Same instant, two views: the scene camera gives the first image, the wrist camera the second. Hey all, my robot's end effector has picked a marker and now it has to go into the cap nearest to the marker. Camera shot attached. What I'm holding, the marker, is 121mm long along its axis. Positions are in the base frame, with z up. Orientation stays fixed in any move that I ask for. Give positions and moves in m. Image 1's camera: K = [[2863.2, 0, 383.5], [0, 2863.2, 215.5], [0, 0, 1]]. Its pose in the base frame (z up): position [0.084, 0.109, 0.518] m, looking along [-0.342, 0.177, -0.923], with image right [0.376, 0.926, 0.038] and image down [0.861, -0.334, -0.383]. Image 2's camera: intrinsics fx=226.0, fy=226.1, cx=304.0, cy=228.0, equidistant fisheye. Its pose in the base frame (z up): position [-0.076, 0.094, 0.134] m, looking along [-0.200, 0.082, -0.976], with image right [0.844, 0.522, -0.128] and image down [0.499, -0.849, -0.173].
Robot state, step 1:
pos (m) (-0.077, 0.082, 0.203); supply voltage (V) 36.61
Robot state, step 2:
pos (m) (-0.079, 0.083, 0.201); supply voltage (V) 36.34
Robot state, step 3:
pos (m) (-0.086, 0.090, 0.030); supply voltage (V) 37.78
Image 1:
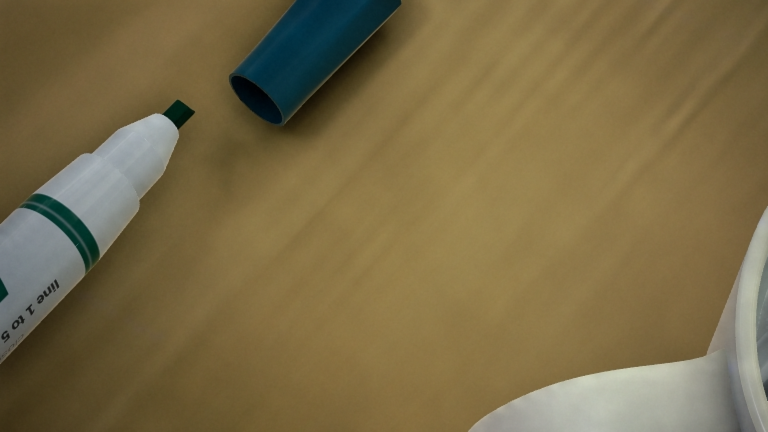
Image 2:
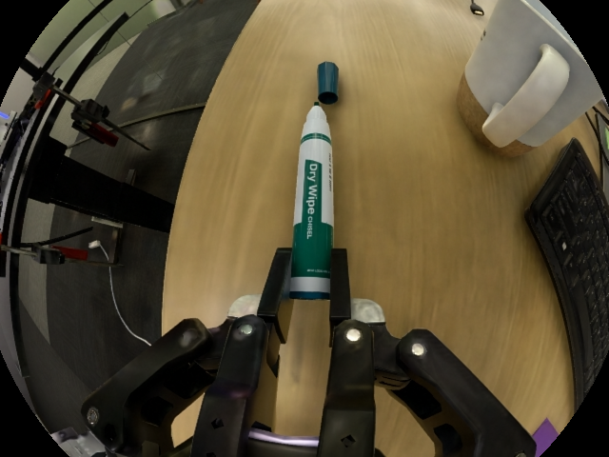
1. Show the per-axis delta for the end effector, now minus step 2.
(-0.007, 0.007, -0.171)
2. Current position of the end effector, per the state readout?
(-0.086, 0.090, 0.030)
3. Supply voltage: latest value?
37.78 V
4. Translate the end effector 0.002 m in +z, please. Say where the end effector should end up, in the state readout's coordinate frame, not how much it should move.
(-0.086, 0.090, 0.032)
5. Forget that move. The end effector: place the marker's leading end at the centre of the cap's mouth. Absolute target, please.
(-0.085, 0.103, 0.023)
